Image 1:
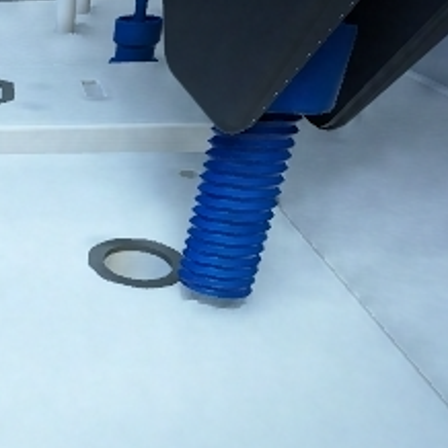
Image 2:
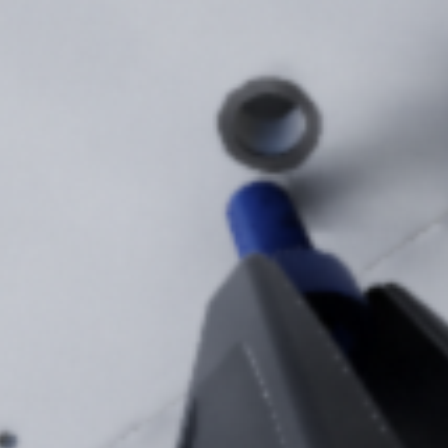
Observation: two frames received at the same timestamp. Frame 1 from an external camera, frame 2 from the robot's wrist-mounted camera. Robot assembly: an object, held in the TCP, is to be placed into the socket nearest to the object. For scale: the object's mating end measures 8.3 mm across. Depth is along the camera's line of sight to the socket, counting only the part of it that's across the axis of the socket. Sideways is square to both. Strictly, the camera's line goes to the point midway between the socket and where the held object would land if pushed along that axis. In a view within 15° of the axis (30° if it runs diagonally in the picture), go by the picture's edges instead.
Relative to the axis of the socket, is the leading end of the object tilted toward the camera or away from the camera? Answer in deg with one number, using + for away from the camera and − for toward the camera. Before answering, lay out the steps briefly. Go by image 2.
Leading end at (258, 208)
10 mm back along its center line: (275, 250)
If it were straight, that would be at (258, 256)
The difference has a component of 5.3 px toward the camera
At about 7.48 px/mm, that's 5.3 / 7.48 = 0.7 mm
Its rear end leans asin(0.7 / 10) = 4° that way, so its leading end points away from the camera
Answer: +4

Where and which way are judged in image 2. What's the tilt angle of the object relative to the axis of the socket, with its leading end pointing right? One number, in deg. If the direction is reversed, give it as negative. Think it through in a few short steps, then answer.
Leading end at (258, 208)
10 mm back along its center line: (275, 250)
If it were straight, that would be at (258, 256)
The difference has a component of 17.5 px right
At about 8.78 px/mm, that's 17.5 / 8.78 = 2.0 mm
Its rear end leans asin(2.0 / 10) = 12° that way, so its leading end points left
Answer: -12

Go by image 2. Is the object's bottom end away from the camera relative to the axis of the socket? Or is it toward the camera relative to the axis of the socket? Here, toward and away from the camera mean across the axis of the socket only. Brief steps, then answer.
Image 2: leading end at (258, 208), socket at (268, 126)
Image 1: leading end at (213, 284), socket at (137, 261)
Let g be the gap along the axis, d the offset away from image 2's camera, and s the offset to the right in image 2
s ≈ -1.4 mm
In image 2 it looks 10.0 mm out along the axis: 0.47 g + 0.88 d + 0.01 s = 10.0
In image 1 it looks -1.4 mm out along the axis: 0.86 g - 0.22 d + 0.46 s = -1.4
Solving: g = 1.8 mm, d = 10.4 mm
Answer: Away
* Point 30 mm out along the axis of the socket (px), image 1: (181, 13)
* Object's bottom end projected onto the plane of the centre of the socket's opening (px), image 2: (258, 200)
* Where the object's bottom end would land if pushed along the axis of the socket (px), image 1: (209, 296)

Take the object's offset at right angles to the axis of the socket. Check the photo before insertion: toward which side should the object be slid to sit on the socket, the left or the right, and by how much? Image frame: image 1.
The left, 9.1 mm

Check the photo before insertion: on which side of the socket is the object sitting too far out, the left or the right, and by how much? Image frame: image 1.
The right, 9.1 mm
